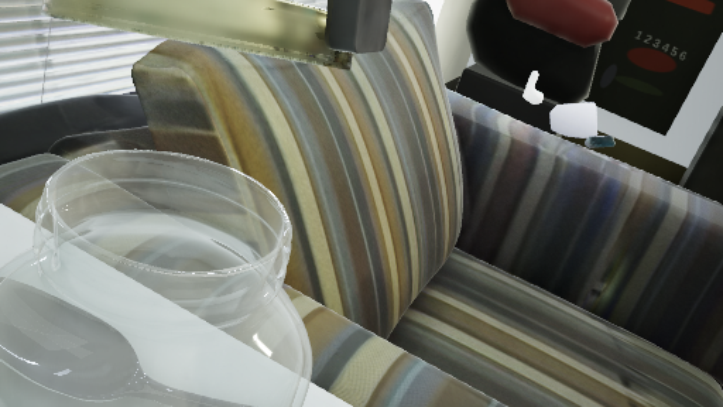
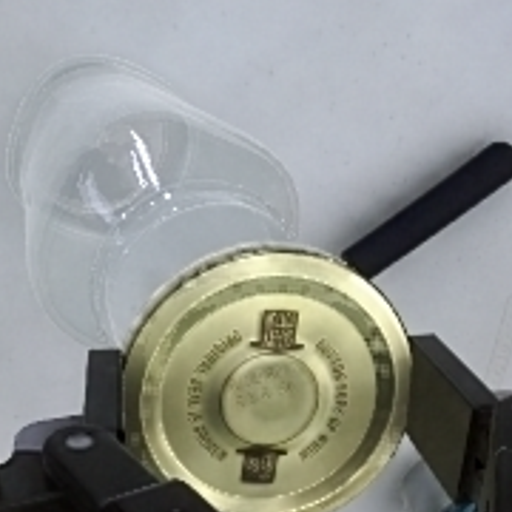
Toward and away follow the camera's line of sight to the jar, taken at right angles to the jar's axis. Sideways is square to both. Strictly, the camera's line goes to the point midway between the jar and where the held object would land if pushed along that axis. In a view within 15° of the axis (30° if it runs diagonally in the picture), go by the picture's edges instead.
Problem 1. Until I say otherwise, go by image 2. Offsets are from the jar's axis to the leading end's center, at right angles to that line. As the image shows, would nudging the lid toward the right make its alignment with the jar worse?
No

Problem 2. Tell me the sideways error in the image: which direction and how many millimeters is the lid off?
Left, 0.8 mm

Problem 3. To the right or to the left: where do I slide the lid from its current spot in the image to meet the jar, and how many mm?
To the right, 0.8 mm

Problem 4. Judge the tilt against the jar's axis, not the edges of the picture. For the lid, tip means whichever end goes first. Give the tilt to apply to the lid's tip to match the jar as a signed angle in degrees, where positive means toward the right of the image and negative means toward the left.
-3°

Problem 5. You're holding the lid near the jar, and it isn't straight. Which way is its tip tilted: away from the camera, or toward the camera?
away

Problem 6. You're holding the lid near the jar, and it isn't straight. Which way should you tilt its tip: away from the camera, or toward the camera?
toward

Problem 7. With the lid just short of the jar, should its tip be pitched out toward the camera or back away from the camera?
Out toward the camera
